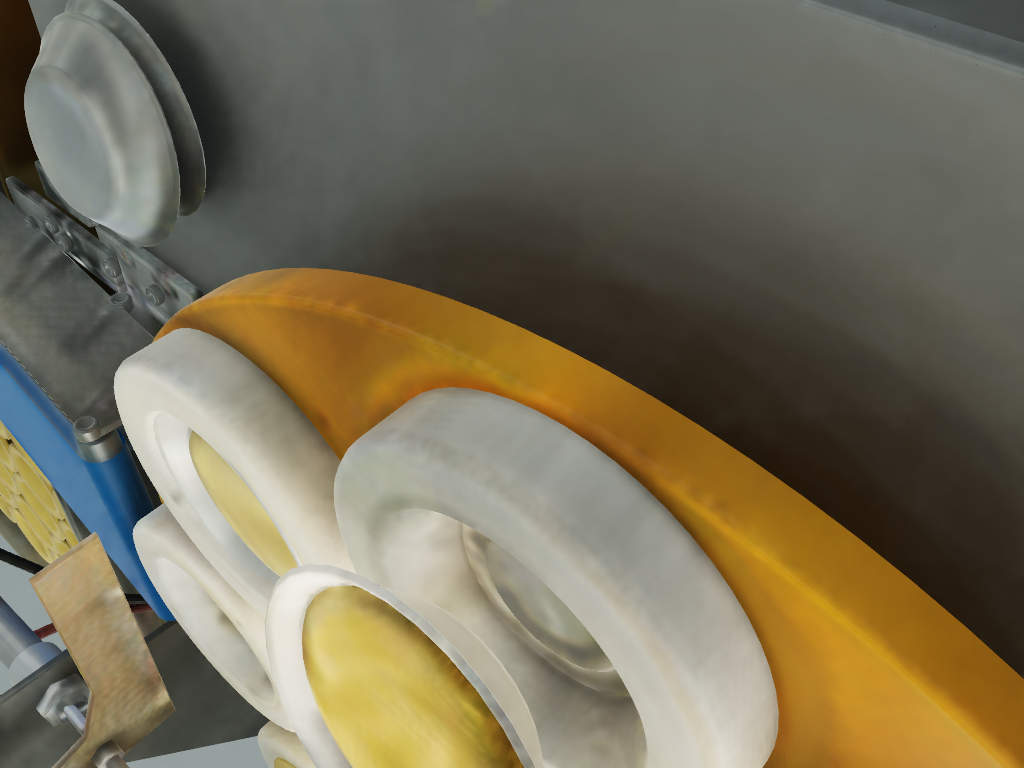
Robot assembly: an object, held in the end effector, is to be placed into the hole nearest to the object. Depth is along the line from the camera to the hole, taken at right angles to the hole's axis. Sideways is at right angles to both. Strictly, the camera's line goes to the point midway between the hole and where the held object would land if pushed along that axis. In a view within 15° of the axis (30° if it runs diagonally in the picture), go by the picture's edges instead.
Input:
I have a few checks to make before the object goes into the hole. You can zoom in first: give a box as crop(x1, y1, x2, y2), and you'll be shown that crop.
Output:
crop(250, 268, 750, 768)
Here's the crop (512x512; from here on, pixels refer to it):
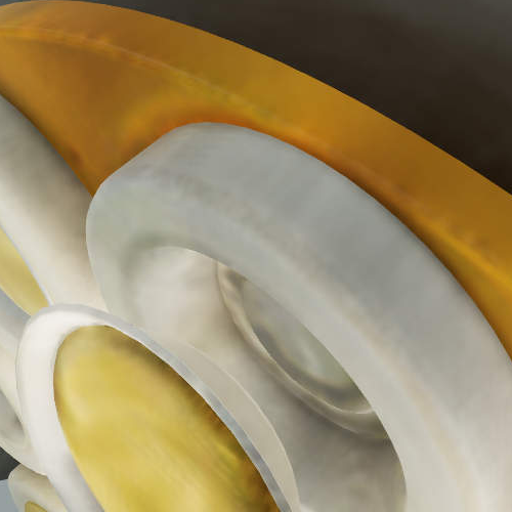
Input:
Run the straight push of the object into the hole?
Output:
Not yet. Tilt the object's rear end 3° down in the image and 10° farther from the camera, pivoting on its leading end. Then push it straight in.
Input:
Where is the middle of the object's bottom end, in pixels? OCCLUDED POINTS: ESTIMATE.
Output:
(202, 440)
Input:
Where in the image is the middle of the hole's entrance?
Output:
(261, 393)
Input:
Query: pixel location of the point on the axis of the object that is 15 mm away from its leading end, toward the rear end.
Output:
(146, 490)
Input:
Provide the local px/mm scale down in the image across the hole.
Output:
5.1
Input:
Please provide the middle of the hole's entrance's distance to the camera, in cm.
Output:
20.6 cm
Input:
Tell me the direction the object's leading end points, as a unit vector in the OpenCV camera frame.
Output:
[0.64, -0.38, 0.67]
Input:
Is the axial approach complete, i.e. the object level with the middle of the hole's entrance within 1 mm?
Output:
No
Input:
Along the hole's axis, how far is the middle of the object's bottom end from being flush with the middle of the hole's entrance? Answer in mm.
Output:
15.3 mm
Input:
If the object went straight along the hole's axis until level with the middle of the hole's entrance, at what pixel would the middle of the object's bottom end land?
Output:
(257, 387)
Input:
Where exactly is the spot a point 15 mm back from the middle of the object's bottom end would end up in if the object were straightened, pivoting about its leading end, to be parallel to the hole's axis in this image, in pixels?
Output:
(145, 497)
